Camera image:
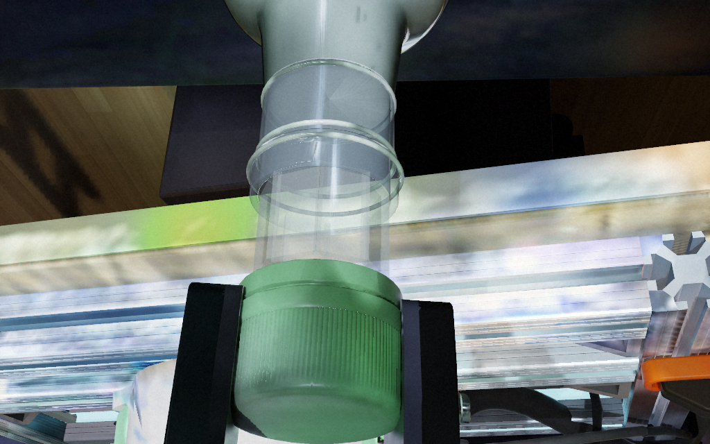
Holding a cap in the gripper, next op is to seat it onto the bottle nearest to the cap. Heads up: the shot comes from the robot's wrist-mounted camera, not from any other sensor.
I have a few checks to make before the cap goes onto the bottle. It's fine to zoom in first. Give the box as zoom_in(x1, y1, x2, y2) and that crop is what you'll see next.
zoom_in(170, 134, 480, 444)
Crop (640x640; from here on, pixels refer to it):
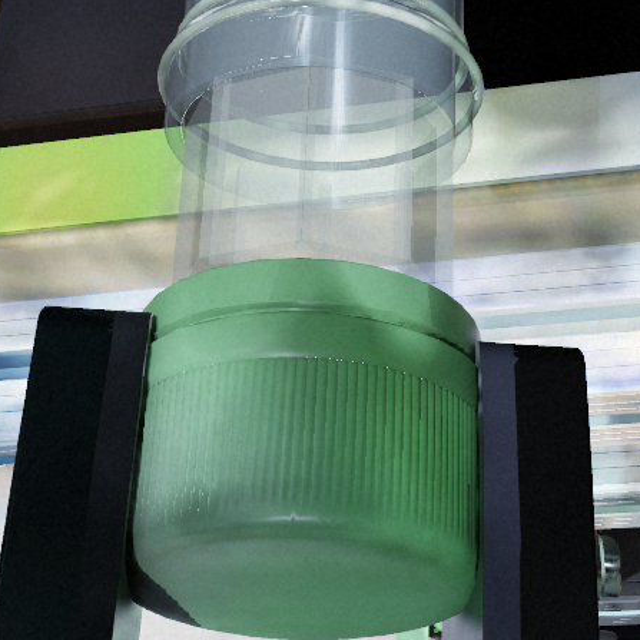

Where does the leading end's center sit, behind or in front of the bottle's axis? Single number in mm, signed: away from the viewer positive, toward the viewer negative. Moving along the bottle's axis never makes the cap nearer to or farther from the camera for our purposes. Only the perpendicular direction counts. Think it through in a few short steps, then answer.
Leading end at (309, 340), bottle at (311, 301)
Gap along the axis ≈ 3.0 mm
Pushed straight on, it lands at (311, 302)
Its miss has a component of 1.2 px away from the viewer
Scale that way ≈ 5.43 px/mm
Offset = 1.2 / 5.43 = 0.2 mm
Answer: 0.2

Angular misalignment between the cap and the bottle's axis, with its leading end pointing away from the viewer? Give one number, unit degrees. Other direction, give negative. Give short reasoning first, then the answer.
If it were straight, the cap would be seen about 68° from end-on
It's seen about 64° from end-on
Its rear end leans 68 - 64 = 4° toward the viewer, so its leading end points away from the viewer
Answer: 4
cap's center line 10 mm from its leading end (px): (303, 469)
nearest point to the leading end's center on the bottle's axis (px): (309, 339)
